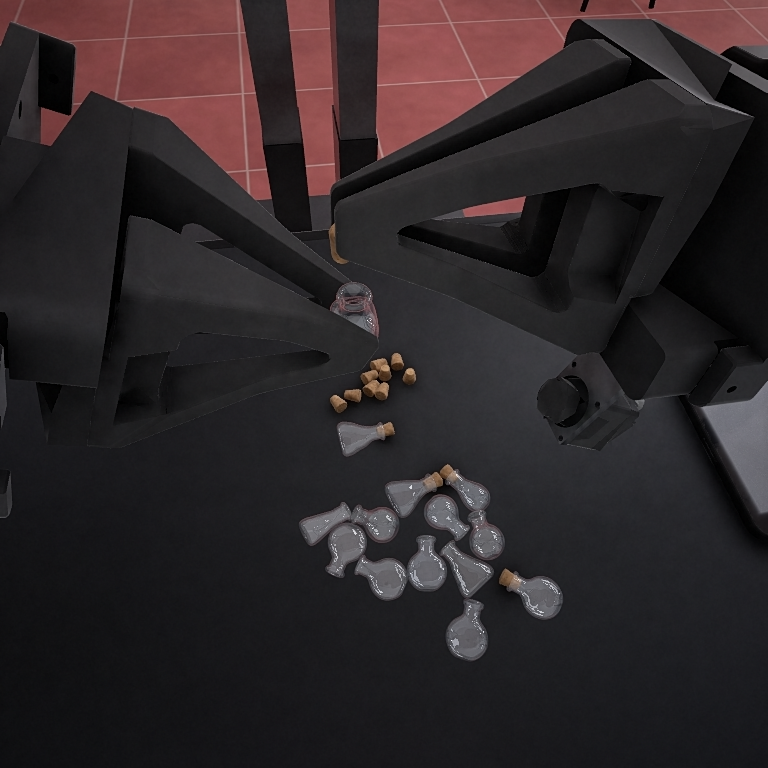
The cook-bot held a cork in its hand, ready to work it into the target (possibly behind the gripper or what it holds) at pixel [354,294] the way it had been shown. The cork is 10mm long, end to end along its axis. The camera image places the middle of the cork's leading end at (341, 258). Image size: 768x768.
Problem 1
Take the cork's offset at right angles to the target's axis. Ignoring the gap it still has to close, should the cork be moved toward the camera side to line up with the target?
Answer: Yes
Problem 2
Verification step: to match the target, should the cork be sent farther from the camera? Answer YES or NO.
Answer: NO
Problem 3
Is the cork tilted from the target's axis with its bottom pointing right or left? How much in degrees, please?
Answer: left, 8°
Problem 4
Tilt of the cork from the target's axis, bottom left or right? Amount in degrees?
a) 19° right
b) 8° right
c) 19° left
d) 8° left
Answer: d
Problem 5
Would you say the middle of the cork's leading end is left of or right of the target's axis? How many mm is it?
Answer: left, 3.3 mm
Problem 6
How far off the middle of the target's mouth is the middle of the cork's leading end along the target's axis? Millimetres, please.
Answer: 12.6 mm
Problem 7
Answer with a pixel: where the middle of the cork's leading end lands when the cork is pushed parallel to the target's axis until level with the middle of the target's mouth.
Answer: (342, 289)
